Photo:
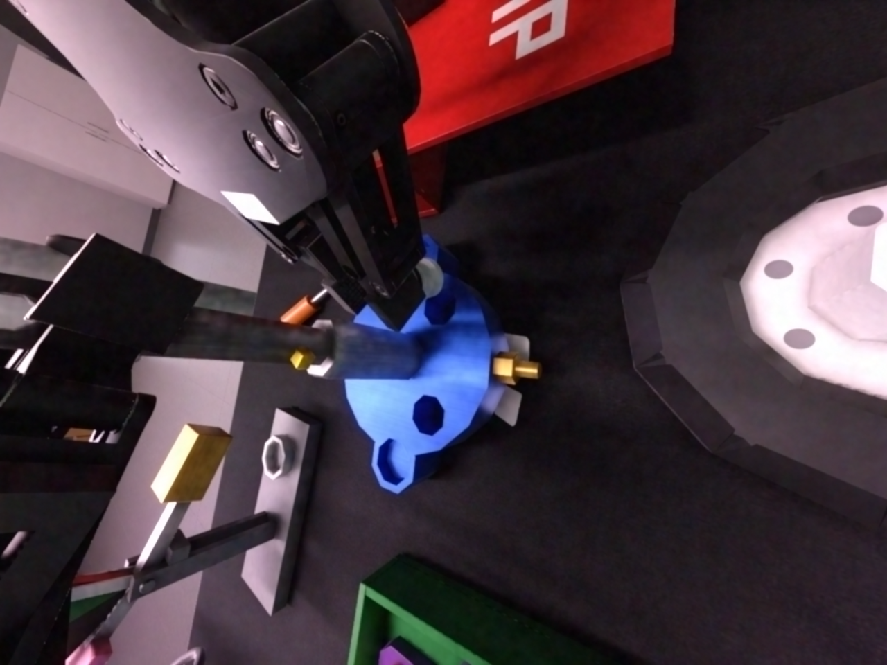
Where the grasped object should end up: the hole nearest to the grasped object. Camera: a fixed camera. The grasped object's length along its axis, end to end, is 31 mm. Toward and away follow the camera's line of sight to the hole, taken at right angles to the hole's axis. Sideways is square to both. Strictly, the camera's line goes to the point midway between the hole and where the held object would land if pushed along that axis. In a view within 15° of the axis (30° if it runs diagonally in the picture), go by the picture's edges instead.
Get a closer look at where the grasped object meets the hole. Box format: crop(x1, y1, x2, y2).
crop(380, 200, 530, 350)
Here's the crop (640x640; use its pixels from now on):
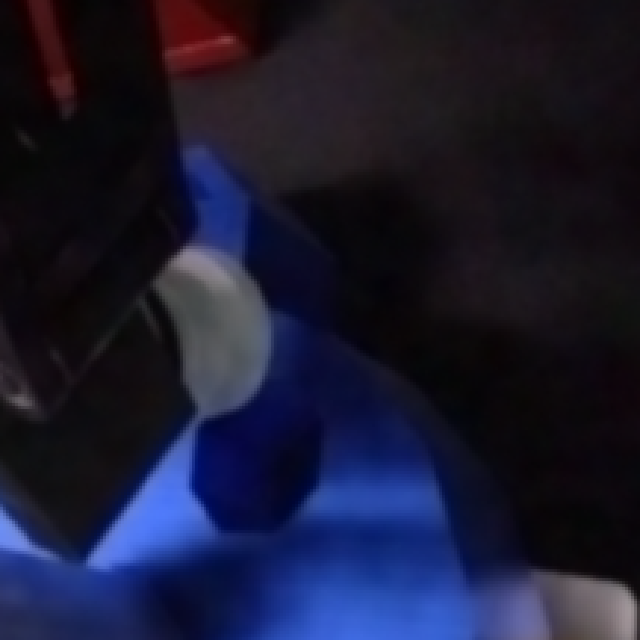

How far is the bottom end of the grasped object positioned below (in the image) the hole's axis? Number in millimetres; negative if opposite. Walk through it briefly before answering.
Leading end at (214, 329), hole at (254, 456)
Gap along the axis ≈ 13.0 mm
Pushed straight in, it lands at (277, 362)
Its miss has a component of 94.9 px up in the image
Scale that way ≈ 8.43 px/mm
Offset = 94.9 / 8.43 = 11.3 mm
Final answer: -11.3

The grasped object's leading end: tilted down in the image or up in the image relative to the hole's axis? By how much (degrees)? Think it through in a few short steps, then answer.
Leading end at (214, 329)
10 mm back along its center line: (153, 344)
If it were straight, that would be at (159, 299)
The difference has a component of 42.8 px down in the image
At about 9.7 px/mm, that's 42.8 / 9.7 = 4.4 mm
Its tail end leans asin(4.4 / 10) = 26° that way, so its leading end points up in the image
Final answer: up, 26°
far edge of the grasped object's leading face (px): (155, 306)
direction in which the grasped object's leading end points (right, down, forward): [0.61, -0.30, 0.73]
